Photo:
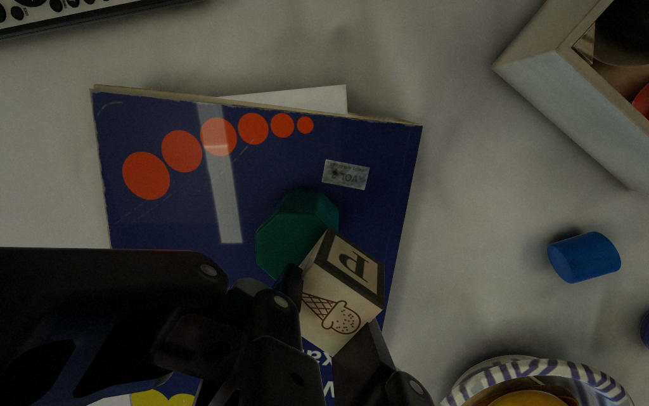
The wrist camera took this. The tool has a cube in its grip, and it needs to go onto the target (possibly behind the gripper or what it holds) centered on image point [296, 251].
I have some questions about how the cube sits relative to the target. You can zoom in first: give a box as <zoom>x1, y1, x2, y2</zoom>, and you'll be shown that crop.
<zoom>190, 86, 510, 406</zoom>
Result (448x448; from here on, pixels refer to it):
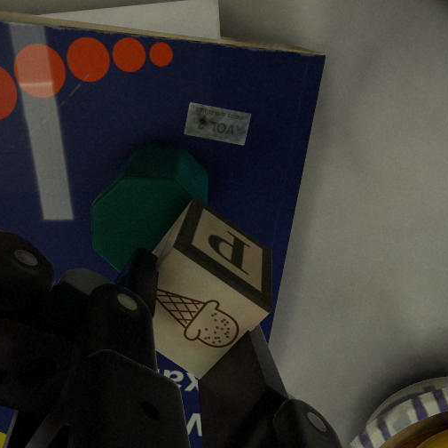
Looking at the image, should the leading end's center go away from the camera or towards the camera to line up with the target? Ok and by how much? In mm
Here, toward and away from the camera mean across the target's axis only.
1.2 mm towards
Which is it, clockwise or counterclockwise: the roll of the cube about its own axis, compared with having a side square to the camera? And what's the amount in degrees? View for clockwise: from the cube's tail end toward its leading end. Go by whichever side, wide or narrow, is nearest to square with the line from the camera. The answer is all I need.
22 deg clockwise
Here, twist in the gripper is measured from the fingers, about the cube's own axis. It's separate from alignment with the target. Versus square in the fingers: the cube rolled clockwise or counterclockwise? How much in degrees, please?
0 deg
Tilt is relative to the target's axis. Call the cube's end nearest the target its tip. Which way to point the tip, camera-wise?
Away from the camera.
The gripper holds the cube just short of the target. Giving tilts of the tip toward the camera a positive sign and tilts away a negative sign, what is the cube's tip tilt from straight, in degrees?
+3°
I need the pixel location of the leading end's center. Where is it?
(205, 257)
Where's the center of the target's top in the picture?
(148, 231)
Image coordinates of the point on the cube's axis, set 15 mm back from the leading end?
(197, 285)
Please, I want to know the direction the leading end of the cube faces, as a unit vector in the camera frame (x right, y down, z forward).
[0.18, -0.33, 0.93]
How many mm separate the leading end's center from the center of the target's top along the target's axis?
7.8 mm
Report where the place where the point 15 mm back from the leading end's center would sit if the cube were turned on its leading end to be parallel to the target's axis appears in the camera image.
(203, 284)
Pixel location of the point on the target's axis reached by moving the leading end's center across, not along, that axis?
(144, 242)
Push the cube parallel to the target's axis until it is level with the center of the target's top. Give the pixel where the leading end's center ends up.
(205, 245)
